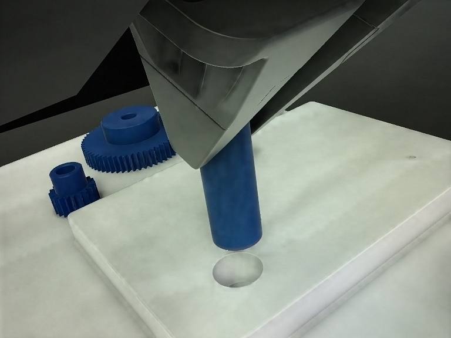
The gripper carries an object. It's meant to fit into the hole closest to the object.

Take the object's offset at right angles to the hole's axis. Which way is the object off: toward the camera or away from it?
Away from the camera, 0.8 mm.

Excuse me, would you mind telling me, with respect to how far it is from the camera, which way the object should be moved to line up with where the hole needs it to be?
Nearer the camera

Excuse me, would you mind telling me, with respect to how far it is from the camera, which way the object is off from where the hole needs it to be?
Too far from the camera

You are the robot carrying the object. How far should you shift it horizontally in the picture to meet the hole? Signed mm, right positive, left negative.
-1.8 mm

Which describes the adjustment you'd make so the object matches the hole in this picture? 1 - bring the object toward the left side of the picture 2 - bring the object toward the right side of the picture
1

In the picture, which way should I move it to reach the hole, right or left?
left
